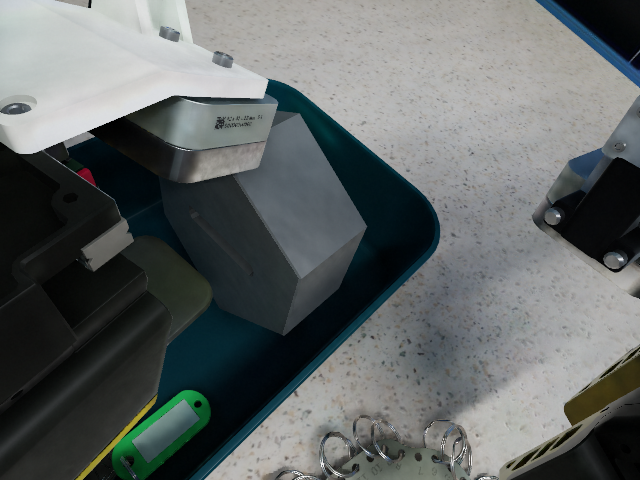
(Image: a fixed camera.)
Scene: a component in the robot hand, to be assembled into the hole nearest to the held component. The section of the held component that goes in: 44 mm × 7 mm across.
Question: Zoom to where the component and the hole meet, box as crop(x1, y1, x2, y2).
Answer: crop(120, 170, 300, 350)
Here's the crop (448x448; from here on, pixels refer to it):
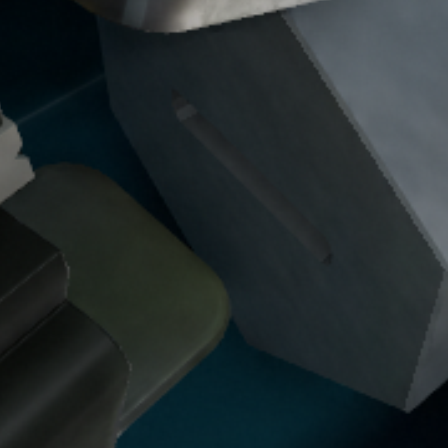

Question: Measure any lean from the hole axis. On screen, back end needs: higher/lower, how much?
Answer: Higher, 4.7°

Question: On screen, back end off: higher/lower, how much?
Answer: Lower, 4.7°

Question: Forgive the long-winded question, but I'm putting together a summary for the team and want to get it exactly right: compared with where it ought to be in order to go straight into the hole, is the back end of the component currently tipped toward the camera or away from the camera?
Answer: Toward

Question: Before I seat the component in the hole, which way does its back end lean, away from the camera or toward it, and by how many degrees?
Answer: Toward the camera, by 8.9 degrees.

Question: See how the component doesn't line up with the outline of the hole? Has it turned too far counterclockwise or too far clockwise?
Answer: clockwise

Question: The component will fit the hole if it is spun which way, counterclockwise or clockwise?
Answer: counterclockwise
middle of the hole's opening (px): (248, 175)
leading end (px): (162, 228)
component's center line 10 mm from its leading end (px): (118, 262)
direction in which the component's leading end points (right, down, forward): [0.55, -0.54, 0.64]

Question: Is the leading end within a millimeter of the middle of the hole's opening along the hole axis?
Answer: no
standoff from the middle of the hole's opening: 19 mm
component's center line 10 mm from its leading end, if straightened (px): (113, 260)
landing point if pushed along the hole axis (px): (247, 174)
